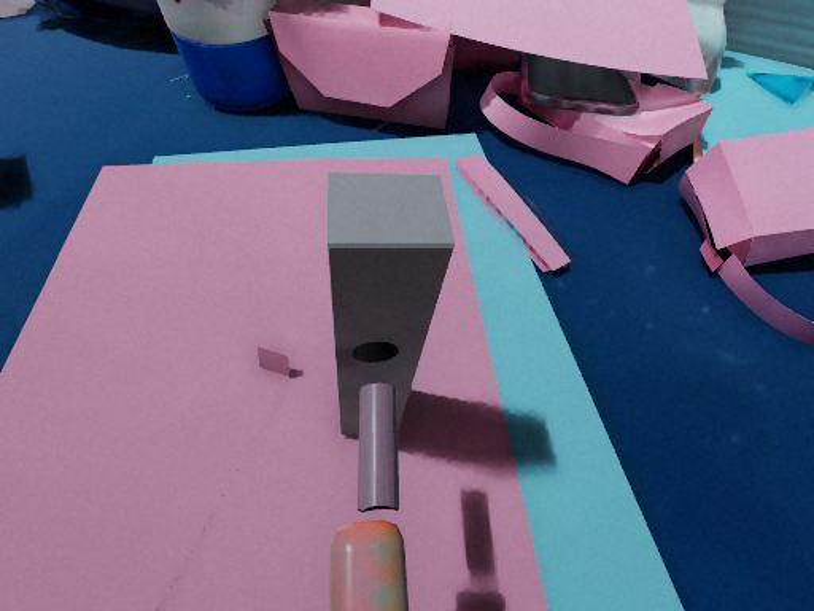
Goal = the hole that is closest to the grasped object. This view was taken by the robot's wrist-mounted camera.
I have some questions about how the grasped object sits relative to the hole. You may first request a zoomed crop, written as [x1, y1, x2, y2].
[230, 260, 540, 570]
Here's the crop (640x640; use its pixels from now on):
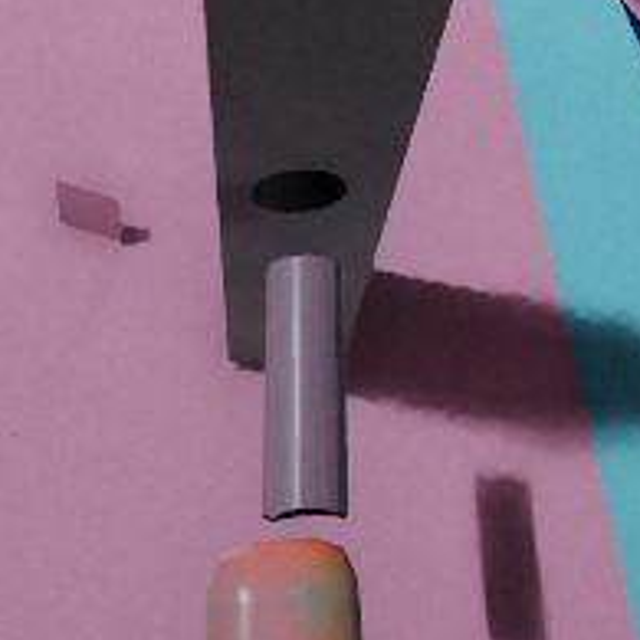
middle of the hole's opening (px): (299, 192)
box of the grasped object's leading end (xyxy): [267, 253, 343, 281]
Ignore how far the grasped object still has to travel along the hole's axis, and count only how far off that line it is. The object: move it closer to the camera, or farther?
Farther
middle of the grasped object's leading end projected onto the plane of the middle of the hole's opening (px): (299, 182)
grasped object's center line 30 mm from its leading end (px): (316, 561)
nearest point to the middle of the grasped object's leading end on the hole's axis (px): (305, 276)
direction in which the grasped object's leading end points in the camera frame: [-0.07, -0.85, 0.53]
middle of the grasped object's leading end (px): (305, 268)
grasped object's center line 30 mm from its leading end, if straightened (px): (324, 560)
